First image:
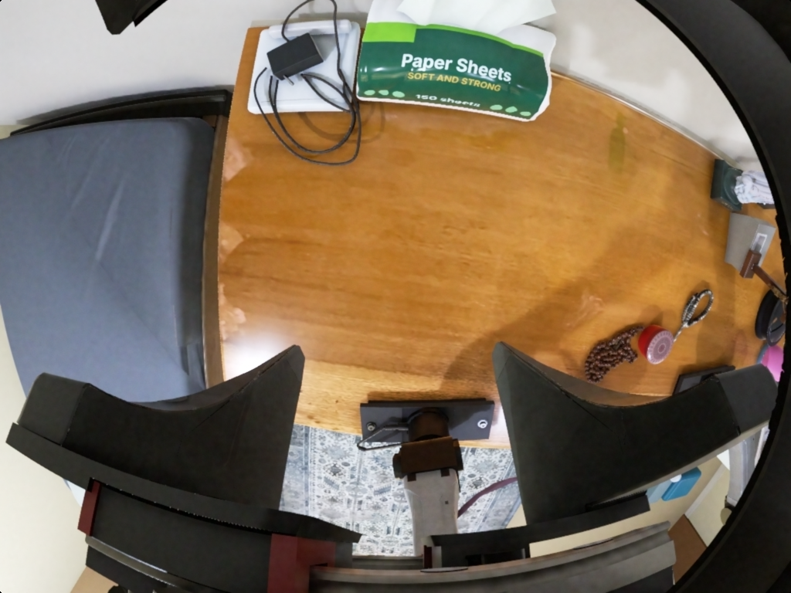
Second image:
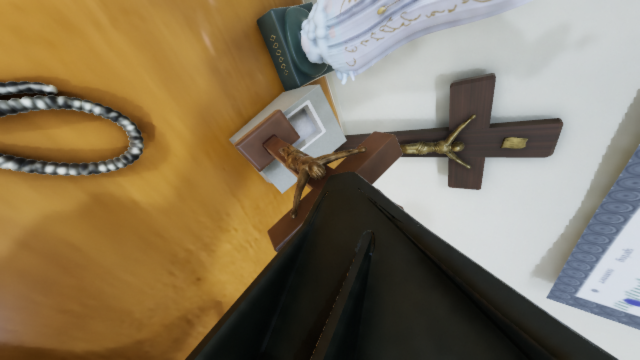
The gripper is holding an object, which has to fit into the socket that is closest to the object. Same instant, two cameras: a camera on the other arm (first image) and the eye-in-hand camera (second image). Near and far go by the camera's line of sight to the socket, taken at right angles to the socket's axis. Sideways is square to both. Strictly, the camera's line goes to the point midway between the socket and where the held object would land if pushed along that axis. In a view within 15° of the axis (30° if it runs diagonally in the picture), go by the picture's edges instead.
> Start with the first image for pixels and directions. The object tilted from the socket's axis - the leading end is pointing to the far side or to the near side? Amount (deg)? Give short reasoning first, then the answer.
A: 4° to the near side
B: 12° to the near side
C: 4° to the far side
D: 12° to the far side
If it were straight, the object would be seen about 61° from end-on
It's seen about 57° from end-on
Its tail end leans 61 - 57 = 4° to the near side, so its leading end points to the far side
Answer: C
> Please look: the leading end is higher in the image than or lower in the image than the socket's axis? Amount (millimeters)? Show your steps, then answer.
Leading end at (748, 262), socket at (756, 248)
Gap along the axis ≈ 3.5 mm
Pushed straight in, it lands at (747, 261)
Its miss has a component of 15.8 px toward the bottom of the picture
Scale that way ≈ 0.5 px/mm
Offset = 15.8 / 0.5 = 31.6 mm
Answer: lower, 31.6 mm
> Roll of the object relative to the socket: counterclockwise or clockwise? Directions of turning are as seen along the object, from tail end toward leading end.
counterclockwise
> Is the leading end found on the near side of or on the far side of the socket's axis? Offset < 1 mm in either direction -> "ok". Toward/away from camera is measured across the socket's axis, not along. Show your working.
The first image: leading end at (748, 262), socket at (756, 248)
The second image: leading end at (266, 139), socket at (295, 133)
Let g be the gap along the axis, d the offset away from the first image's camera, and s the offset downward in the first image
s ≈ 31.3 mm
In the first image it looks -0.3 mm out along the axis: 0.87 g + 0.49 d - 0.01 s = -0.3
In the second image it looks 17.5 mm across the axis (down is positive): 0.71 d + 0.7 s = 17.5
Solving: g = 3.5 mm, d = -6.2 mm
Answer: near side
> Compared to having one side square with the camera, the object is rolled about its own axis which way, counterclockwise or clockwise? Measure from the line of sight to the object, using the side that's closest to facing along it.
counterclockwise
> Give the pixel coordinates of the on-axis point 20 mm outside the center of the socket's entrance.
(763, 254)
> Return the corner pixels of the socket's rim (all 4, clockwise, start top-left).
(757, 234), (765, 236), (755, 262), (746, 261)
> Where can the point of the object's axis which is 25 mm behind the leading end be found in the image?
(756, 269)
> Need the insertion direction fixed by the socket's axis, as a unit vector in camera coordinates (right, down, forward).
[0.05, -0.60, 0.80]
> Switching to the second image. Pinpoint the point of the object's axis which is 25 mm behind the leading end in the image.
(272, 143)
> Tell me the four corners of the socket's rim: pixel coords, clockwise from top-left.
(264, 136), (307, 103), (322, 131), (284, 161)
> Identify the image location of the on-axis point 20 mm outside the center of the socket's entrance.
(302, 137)
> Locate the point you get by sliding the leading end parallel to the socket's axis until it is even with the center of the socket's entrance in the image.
(265, 139)
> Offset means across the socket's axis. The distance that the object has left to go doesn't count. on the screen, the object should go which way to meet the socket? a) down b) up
b
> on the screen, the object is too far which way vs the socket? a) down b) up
a
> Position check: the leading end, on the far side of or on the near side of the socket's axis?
near side
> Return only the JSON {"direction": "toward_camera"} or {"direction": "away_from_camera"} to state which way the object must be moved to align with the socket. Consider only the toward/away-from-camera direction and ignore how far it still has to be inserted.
{"direction": "away_from_camera"}
